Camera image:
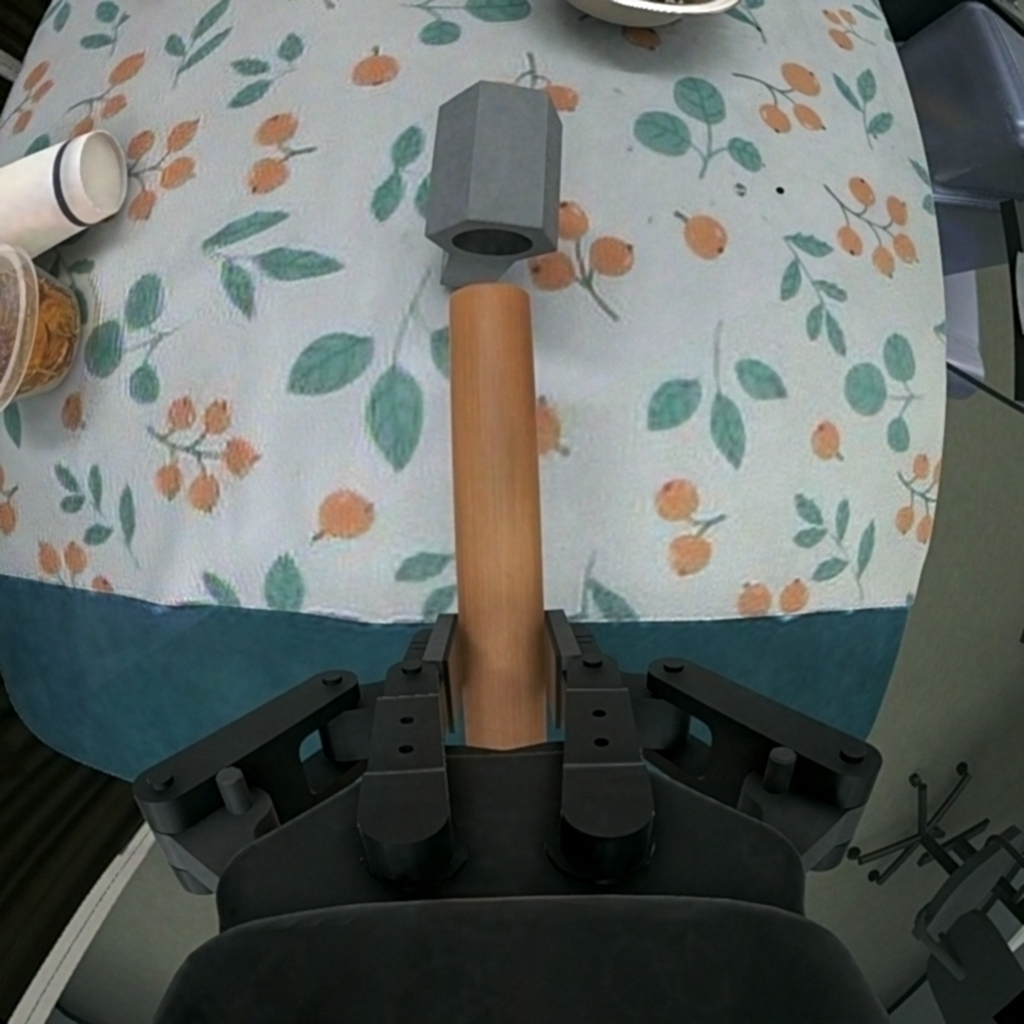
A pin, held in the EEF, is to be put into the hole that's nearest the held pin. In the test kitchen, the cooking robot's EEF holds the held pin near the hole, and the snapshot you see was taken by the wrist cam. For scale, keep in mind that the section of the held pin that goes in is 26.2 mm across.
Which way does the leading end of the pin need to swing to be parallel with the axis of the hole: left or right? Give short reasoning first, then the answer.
Leading end at [489, 297]
50 mm back along its center line: [494, 456]
If it were straight, that would be at [480, 456]
The difference has a component of 13.6 px right
At about 3.3 px/mm, that's 13.6 / 3.3 = 4.1 mm
Its tail end leans asin(4.1 / 50) = 5° that way, so its leading end points left
Answer: Right
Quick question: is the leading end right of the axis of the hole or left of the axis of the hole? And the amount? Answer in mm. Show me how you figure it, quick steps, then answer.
Leading end at [489, 297], hole at [492, 243]
Gap along the axis ≈ 22.3 mm
Pushed straight in, it lands at [494, 231]
Its miss has a component of 0.7 px right
Scale that way ≈ 3.07 px/mm
Offset = 0.7 / 3.07 = 0.2 mm
Answer: Right, 0.2 mm
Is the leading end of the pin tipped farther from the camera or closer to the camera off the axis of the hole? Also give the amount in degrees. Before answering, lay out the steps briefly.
If it were straight, the pin would be seen about 77° from end-on
It's seen about 69° from end-on
Its tail end leans 77 - 69 = 8° closer to the camera, so its leading end points farther from the camera
Answer: Farther, 8°
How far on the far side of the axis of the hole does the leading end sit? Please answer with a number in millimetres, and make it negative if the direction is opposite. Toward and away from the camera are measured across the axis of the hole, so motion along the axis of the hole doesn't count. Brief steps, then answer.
Leading end at [489, 297], hole at [492, 243]
Gap along the axis ≈ 22.3 mm
Pushed straight in, it lands at [494, 231]
Its miss has a component of 11.7 px closer to the camera
Scale that way ≈ 1.0 px/mm
Offset = 11.7 / 1.0 = 11.7 mm
Answer: -11.7
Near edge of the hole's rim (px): [493, 228]
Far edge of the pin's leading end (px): [489, 310]
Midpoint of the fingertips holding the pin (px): [502, 648]
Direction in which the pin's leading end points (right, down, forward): [-0.04, -1.00, -0.05]
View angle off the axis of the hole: 71°
